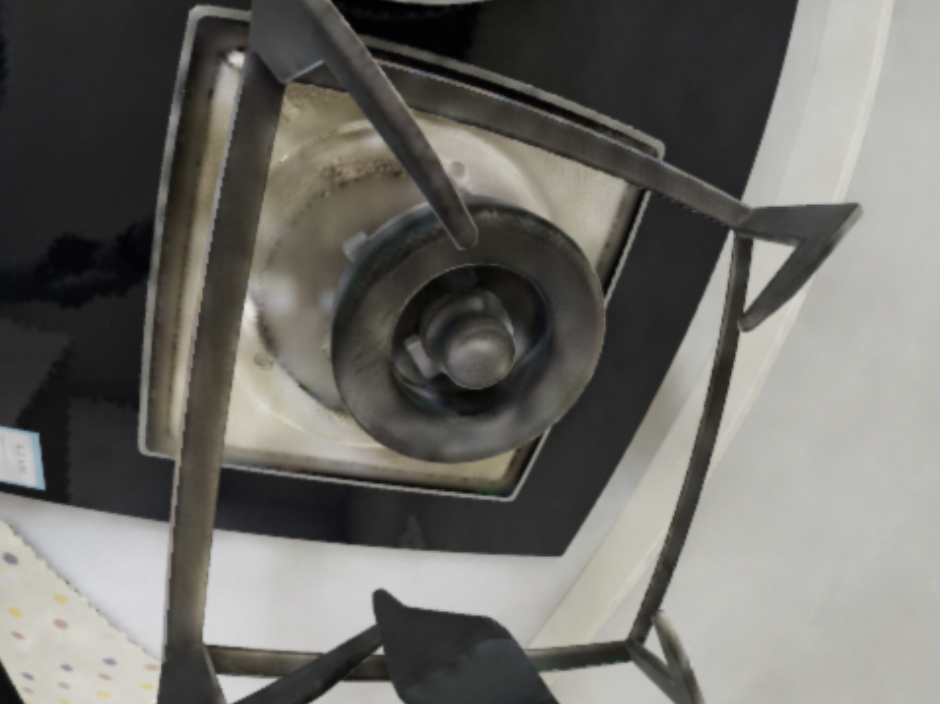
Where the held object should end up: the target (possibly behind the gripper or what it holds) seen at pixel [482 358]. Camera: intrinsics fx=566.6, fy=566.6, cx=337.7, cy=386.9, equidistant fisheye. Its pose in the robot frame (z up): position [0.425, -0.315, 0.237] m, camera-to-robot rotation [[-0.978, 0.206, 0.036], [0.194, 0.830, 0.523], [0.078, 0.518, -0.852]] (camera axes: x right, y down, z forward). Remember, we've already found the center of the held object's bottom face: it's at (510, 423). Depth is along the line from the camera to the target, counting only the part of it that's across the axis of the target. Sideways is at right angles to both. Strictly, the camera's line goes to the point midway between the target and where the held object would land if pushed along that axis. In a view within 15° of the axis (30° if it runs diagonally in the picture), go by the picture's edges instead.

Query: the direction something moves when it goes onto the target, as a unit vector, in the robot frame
[0.00, 0.00, -1.00]
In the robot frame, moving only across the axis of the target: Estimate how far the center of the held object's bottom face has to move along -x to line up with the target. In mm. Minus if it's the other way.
3
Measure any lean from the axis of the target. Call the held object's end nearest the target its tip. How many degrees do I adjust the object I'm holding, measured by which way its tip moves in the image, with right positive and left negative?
16°
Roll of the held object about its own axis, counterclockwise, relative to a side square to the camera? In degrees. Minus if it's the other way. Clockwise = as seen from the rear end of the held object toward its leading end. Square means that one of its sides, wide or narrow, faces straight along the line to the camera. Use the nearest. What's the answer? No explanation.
18
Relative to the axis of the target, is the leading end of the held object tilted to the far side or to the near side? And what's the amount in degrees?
13° to the far side
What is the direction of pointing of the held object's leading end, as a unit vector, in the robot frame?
[0.17, 0.31, -0.93]
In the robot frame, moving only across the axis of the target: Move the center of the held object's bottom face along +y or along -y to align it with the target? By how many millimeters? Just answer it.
0 mm
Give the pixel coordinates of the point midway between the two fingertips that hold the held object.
(267, 678)
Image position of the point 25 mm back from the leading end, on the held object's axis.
(546, 442)
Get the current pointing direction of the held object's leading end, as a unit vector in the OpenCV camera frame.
[-0.18, -0.19, 0.97]
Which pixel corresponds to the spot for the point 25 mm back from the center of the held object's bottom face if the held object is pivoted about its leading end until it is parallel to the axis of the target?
(535, 467)
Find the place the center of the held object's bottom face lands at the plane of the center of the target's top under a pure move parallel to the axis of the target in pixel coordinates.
(474, 360)
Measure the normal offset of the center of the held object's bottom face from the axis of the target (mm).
3
